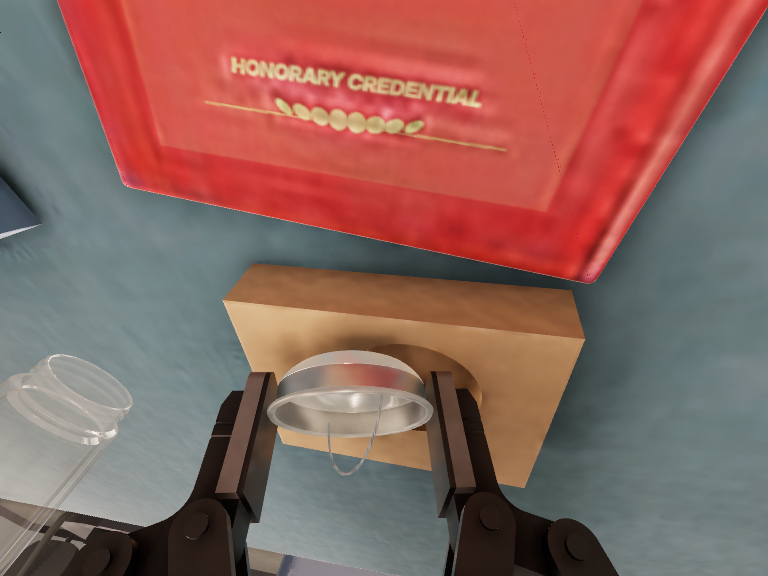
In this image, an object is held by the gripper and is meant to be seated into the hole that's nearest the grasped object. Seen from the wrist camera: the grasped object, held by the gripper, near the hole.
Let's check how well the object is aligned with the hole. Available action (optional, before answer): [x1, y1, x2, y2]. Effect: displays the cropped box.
[60, 146, 490, 576]
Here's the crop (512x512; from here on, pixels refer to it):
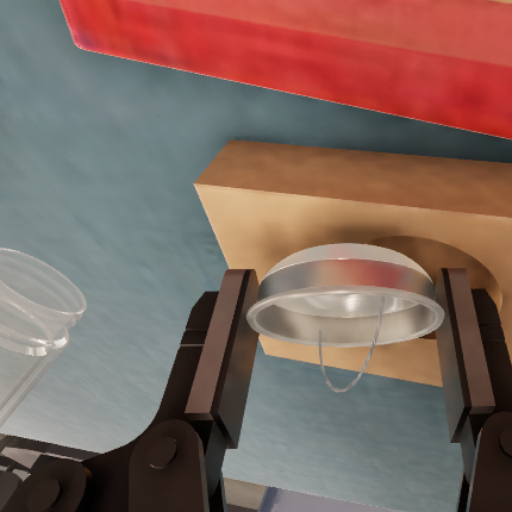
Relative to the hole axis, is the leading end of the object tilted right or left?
Left
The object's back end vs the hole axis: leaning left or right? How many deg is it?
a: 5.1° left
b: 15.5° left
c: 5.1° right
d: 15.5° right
d
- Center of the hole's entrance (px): [417, 293]
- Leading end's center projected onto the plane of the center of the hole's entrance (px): [356, 245]
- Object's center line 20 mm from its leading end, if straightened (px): [326, 332]
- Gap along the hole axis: 9.1 mm
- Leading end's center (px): [348, 269]
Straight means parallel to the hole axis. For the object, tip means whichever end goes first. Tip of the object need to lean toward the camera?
No
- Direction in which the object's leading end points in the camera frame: [-0.03, -0.83, 0.56]
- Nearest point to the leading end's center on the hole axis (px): [412, 318]
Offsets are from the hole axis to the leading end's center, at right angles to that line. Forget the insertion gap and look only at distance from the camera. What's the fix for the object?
Move it away from the camera.
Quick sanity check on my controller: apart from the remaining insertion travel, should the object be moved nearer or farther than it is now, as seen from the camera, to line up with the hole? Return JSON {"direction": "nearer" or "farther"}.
{"direction": "farther"}
